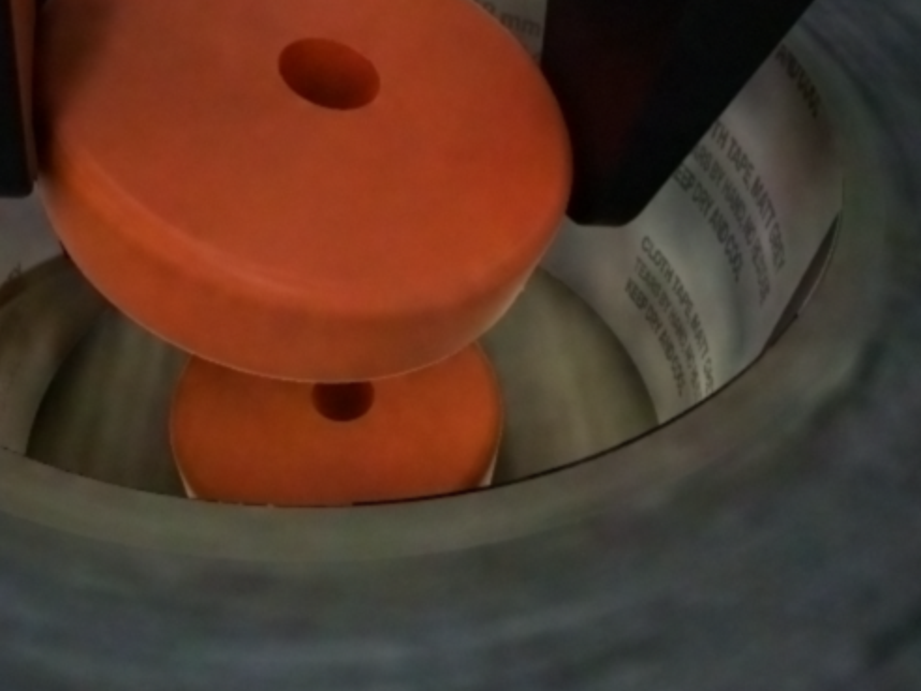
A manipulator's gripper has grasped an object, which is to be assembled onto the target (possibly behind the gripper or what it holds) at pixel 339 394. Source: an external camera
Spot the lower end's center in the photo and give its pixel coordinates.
(305, 183)

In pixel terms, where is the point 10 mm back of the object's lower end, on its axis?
(329, 80)

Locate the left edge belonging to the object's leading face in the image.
(40, 151)

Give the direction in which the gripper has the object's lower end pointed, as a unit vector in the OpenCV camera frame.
[-0.30, 0.52, 0.80]

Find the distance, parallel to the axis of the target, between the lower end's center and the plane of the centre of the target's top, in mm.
32 mm

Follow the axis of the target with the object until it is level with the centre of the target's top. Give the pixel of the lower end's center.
(324, 423)

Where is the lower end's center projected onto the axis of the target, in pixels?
(326, 152)

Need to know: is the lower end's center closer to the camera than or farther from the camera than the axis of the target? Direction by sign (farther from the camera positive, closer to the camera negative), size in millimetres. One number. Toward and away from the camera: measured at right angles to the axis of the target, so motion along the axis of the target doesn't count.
-4

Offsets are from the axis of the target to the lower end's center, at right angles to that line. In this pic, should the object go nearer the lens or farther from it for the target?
Farther

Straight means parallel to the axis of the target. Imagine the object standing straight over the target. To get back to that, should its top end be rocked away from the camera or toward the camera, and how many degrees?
Away from the camera, 8.2 degrees.

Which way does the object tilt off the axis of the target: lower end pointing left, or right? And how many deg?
left, 12.7°

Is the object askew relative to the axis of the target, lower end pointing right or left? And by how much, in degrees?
left, 12.7°
